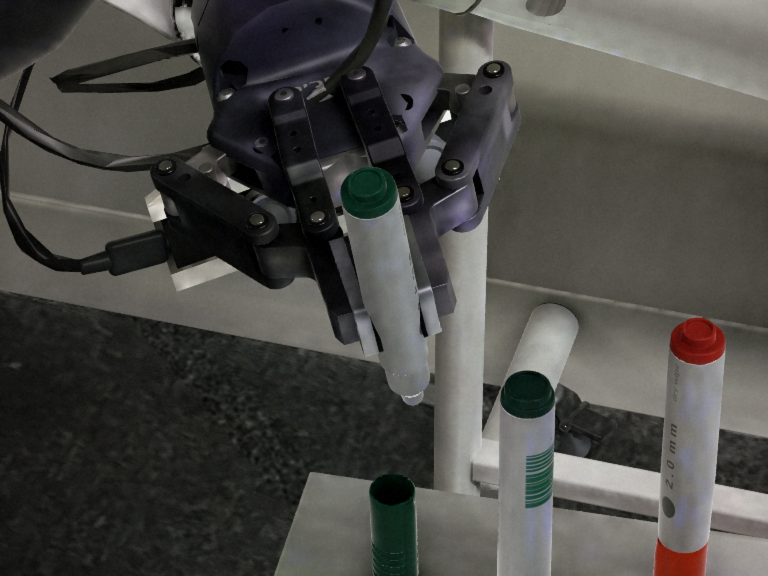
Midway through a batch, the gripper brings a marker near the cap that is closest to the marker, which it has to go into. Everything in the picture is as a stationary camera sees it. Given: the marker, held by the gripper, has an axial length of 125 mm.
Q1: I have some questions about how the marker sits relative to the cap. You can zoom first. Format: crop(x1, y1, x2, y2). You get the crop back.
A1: crop(310, 280, 550, 520)
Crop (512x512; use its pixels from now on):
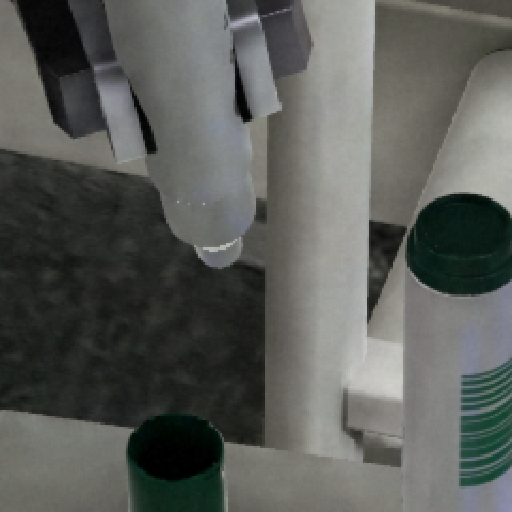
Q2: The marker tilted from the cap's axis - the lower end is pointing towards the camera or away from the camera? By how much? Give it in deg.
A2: 14° away
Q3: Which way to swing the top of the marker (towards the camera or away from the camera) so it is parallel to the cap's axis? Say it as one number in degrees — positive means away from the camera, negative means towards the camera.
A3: 14
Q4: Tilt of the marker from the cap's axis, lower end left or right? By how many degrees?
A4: 6° right
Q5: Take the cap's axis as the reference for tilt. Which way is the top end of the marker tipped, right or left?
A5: It's tipped left.
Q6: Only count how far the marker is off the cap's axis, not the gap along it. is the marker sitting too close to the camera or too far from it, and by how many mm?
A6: too far from the camera, 6.0 mm
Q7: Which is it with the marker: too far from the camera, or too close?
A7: Too far from the camera, 6.0 mm.
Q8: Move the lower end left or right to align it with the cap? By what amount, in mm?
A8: 7.9 mm left
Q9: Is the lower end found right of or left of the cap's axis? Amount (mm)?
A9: 7.9 mm right
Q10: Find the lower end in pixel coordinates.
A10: (222, 262)
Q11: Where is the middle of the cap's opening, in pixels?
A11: (175, 447)
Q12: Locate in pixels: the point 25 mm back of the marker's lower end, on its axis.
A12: (204, 177)
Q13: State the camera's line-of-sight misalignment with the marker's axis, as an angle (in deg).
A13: 32
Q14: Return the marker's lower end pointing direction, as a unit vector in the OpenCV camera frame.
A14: [0.12, 0.56, 0.82]
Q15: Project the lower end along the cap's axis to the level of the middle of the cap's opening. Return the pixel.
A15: (223, 420)
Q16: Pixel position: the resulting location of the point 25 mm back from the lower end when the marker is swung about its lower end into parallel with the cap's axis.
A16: (222, 146)
